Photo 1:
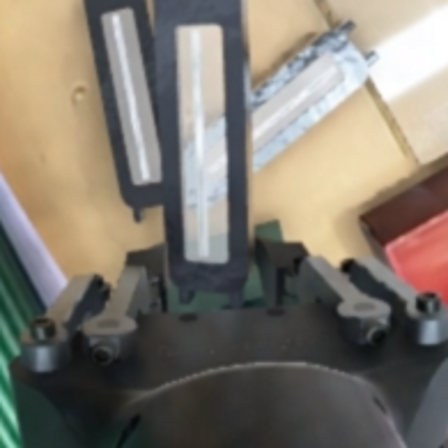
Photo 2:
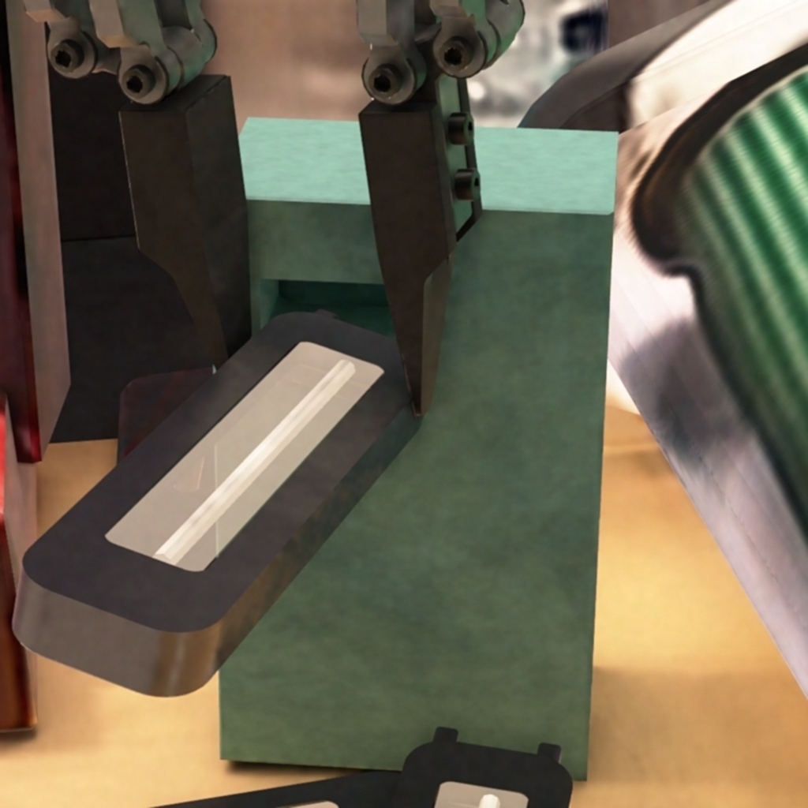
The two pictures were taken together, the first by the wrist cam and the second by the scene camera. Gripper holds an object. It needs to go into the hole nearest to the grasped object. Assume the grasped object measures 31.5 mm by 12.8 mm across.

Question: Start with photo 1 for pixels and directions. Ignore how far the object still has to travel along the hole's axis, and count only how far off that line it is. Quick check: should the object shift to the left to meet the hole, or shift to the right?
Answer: It should shift to the right.
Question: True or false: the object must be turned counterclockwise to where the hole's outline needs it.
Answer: True
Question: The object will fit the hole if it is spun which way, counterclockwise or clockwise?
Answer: counterclockwise
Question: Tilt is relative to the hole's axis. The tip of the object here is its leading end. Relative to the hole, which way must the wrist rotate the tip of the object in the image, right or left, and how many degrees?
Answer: Right, 14 degrees
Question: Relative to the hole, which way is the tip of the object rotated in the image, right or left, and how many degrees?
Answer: Left, 14 degrees
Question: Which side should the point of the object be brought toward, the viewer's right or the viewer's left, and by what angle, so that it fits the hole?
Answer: The viewer's right, 14°
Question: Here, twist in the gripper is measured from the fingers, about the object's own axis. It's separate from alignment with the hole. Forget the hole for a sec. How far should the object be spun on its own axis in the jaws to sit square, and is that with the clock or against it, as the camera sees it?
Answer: 18 degrees against the clock
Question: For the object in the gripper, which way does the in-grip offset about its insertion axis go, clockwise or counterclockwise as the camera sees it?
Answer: clockwise
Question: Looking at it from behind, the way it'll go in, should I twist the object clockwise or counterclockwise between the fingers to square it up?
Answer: counterclockwise
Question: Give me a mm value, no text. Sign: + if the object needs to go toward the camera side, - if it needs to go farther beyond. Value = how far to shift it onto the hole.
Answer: 4.7
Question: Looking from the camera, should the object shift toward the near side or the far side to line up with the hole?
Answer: Near side
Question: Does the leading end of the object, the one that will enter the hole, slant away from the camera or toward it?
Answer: away
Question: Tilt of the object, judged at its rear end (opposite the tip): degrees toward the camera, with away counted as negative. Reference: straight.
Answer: 2°
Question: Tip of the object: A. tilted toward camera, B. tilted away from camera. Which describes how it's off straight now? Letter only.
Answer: B
